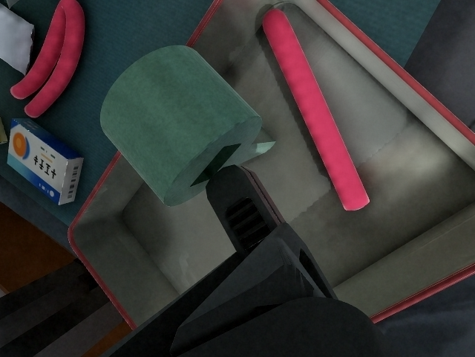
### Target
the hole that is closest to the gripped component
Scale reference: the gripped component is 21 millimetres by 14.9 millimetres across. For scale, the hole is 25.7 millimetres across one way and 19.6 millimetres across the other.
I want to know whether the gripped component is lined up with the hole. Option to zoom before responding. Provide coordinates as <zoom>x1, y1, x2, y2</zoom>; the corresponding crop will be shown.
<zoom>170, 120, 300, 250</zoom>
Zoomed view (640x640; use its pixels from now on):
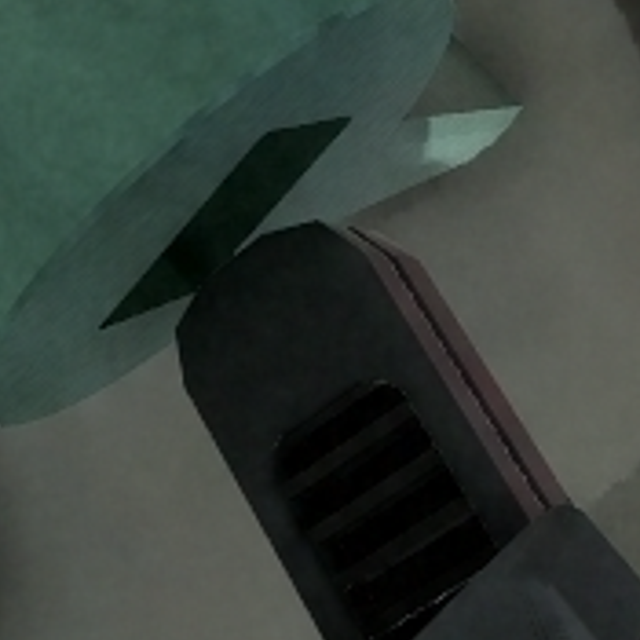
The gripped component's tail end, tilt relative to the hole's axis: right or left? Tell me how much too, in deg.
11° left
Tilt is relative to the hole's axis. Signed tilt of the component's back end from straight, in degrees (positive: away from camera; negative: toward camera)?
-7°
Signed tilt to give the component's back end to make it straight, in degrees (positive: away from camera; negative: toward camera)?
+7°
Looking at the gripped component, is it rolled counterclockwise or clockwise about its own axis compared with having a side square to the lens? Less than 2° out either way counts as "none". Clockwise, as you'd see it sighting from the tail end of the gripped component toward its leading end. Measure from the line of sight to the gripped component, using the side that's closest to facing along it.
Counterclockwise
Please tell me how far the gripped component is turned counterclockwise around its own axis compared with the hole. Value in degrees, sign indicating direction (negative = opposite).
-8
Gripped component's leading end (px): (268, 260)
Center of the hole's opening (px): (229, 220)
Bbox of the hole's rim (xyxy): [94, 113, 357, 332]
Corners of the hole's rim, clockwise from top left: (264, 132), (357, 113), (201, 290), (94, 332)
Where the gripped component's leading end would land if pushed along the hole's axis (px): (231, 219)
